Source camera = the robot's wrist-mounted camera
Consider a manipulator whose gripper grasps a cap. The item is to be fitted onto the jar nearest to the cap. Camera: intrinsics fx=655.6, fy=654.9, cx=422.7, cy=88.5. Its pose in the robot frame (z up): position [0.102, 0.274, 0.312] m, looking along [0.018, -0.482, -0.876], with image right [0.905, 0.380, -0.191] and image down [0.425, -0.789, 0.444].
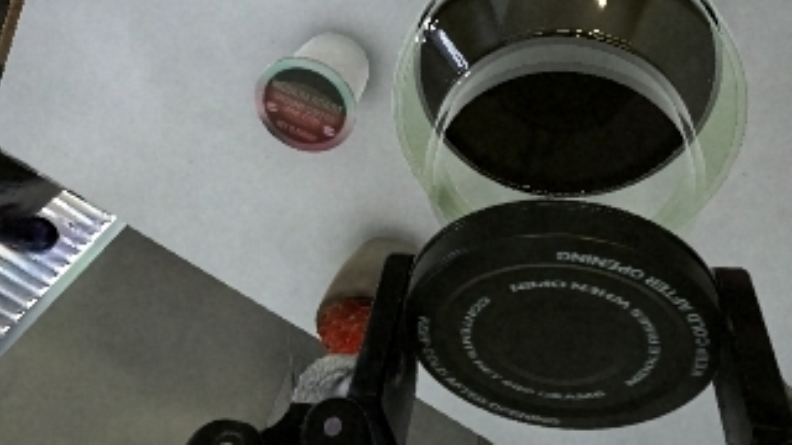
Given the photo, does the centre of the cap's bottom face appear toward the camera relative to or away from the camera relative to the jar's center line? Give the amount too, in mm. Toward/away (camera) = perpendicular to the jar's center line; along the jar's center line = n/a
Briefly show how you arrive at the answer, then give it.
Leading end at [557, 308], jar at [559, 186]
Gap along the axis ≈ 10.3 mm
Pushed straight on, it lands at [557, 275]
Its miss has a component of 89.0 px away from the camera
Scale that way ≈ 3.51 px/mm
Offset = 89.0 / 3.51 = 25.4 mm
Answer: away, 25.4 mm

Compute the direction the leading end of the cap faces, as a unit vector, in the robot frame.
[-0.08, 0.12, -0.99]

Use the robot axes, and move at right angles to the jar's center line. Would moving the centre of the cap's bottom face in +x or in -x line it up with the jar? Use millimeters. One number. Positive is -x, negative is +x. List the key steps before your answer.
Move right ≈ -0.1 mm, along [0.89, 0.46, 0.00]
Move away from the camera ≈ -25.3 mm, along [0.46, -0.89, 0.00]
x: -0.1 × 0.89 + -25.3 × 0.46 = -11.7 mm
Answer: 11.7

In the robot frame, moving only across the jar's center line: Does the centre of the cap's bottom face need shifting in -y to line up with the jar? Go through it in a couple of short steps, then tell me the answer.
Move right ≈ -0.1 mm, along [0.89, 0.46, 0.00]
Move away from the camera ≈ -25.3 mm, along [0.46, -0.89, 0.00]
y: -0.1 × 0.46 + -25.3 × -0.89 = 22.5 mm
Answer: no

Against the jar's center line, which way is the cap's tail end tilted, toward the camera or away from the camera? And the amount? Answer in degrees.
away, 8°

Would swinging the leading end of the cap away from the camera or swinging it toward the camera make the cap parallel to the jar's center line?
away

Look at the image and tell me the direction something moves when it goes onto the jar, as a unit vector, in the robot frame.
[0.00, 0.00, -1.00]
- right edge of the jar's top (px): [707, 193]
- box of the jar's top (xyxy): [423, 60, 706, 292]
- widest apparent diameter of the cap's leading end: 314 px
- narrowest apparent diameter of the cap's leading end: 195 px
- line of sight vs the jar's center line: 35°
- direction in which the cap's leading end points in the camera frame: [0.16, -0.57, 0.81]
